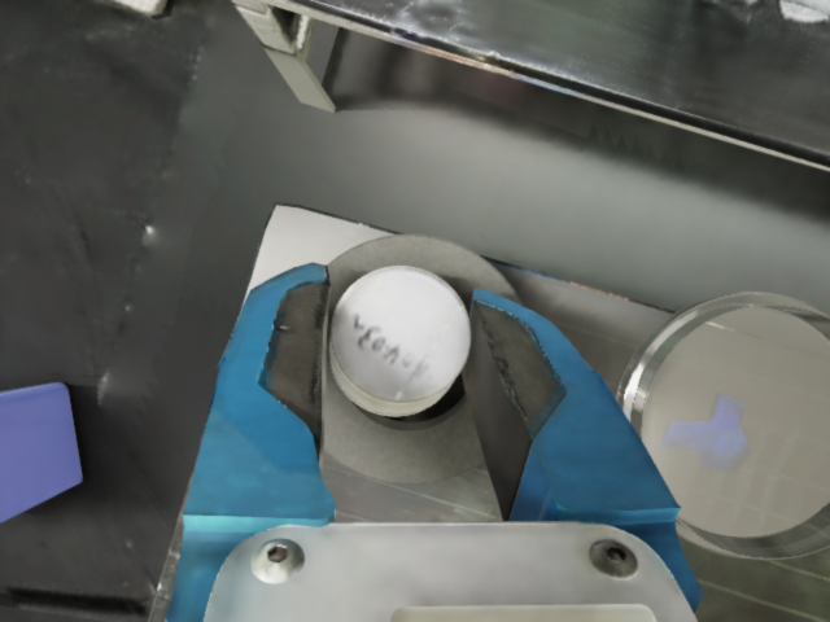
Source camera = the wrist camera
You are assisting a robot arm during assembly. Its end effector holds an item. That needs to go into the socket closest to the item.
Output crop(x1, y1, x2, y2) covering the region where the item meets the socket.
crop(210, 210, 540, 540)
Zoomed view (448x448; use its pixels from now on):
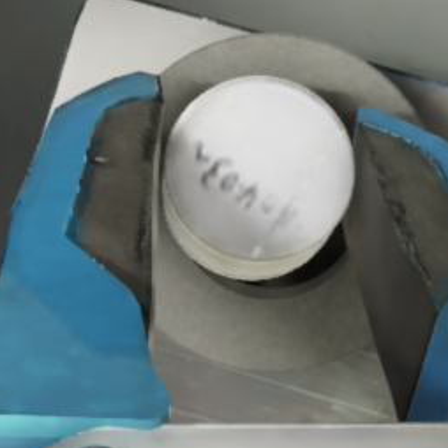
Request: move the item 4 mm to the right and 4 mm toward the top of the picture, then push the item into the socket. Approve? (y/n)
No. That move goes the wrong way. Swing the item's rear end 8.1° to the left and 16.8° toward the bottom of the picture, pivoting on its leading end. Move the item 4 mm to the right and 4 mm toward the bottom of the picture. Then guide it straight in.
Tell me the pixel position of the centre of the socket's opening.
(270, 203)
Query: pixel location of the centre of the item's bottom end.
(252, 190)
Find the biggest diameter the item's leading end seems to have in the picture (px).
178 px
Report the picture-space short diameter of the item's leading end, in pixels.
173 px
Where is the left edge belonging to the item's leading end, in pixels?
(161, 187)
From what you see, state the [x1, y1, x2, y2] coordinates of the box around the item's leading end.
[161, 105, 339, 280]
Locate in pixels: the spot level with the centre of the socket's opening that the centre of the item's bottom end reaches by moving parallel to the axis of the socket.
(254, 187)
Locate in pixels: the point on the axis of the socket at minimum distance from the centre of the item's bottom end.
(268, 207)
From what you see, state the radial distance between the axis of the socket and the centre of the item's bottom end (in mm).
5 mm
